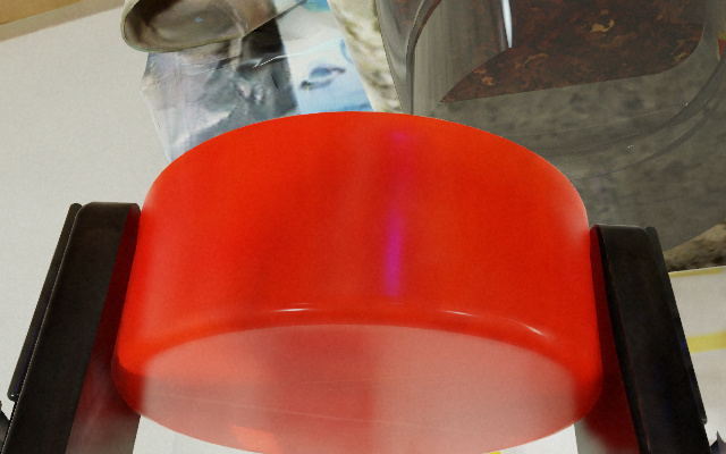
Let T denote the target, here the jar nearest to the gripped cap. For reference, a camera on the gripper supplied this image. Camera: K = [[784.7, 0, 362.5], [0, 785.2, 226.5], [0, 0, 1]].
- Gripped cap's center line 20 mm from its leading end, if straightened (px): (359, 382)
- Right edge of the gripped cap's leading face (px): (586, 227)
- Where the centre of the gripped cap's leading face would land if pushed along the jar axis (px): (365, 164)
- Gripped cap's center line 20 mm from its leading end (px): (358, 392)
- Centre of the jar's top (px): (591, 167)
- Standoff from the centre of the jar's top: 13.6 mm

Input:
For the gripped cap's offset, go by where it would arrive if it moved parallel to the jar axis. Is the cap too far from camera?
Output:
No

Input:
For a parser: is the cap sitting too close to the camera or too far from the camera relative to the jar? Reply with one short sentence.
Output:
It is too close to the camera.
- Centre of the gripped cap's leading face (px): (363, 241)

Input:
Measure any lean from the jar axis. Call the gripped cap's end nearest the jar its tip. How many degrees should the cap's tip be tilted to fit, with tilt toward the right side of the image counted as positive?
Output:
-2°

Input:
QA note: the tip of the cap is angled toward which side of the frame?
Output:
Right

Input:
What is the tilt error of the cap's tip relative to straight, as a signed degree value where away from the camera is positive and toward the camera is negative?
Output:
-9°

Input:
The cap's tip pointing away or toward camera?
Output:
toward
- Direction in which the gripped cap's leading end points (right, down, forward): [0.03, -0.87, 0.49]
